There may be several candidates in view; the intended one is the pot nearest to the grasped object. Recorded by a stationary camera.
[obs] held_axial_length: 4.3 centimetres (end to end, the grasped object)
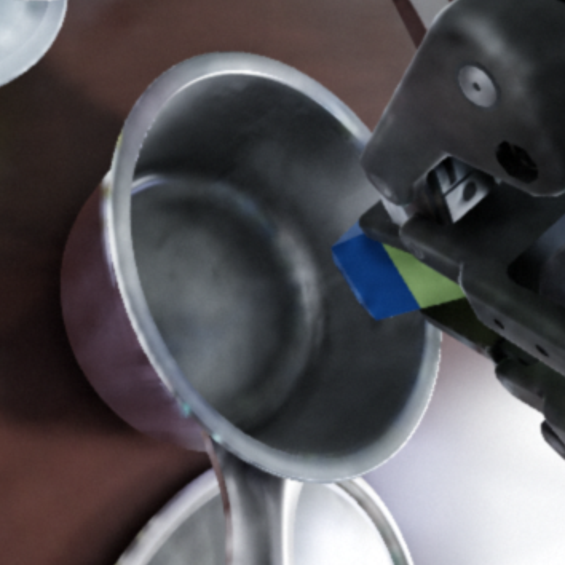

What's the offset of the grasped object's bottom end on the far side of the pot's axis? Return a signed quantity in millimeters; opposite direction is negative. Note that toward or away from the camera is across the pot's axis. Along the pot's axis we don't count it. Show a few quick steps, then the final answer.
Leading end at (361, 266), pot at (316, 246)
Gap along the axis ≈ 2.3 mm
Pushed straight in, it lands at (357, 268)
Its miss has a component of 29.3 px further from the camera
Scale that way ≈ 1.65 px/mm
Offset = 29.3 / 1.65 = 17.8 mm
Answer: 17.8
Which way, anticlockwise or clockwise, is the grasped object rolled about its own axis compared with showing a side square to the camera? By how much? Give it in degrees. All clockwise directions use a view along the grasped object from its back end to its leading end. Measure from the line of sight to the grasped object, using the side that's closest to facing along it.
18° anticlockwise
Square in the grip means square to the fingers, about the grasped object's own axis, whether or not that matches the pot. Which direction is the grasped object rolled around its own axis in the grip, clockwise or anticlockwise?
clockwise
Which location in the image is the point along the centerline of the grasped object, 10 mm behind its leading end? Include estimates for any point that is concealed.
(382, 259)
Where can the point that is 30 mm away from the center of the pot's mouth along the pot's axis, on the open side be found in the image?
(380, 217)
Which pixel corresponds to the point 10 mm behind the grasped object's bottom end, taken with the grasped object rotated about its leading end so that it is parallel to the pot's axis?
(382, 259)
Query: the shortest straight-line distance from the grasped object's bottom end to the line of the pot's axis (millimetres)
22.4
